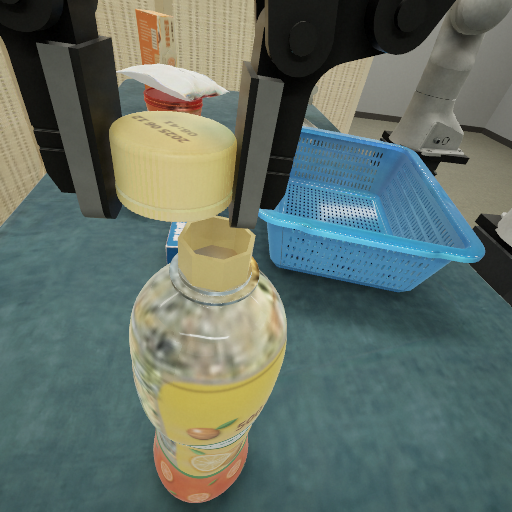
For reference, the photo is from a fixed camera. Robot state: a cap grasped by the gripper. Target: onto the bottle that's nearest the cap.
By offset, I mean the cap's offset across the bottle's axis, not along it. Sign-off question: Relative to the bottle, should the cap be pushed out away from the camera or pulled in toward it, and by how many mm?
Out away from the camera, 2 mm

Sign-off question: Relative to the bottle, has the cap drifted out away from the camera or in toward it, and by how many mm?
In toward the camera, 2 mm

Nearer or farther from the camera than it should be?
nearer

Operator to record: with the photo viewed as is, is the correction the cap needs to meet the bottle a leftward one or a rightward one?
Rightward

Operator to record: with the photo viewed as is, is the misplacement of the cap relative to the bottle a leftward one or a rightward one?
Leftward
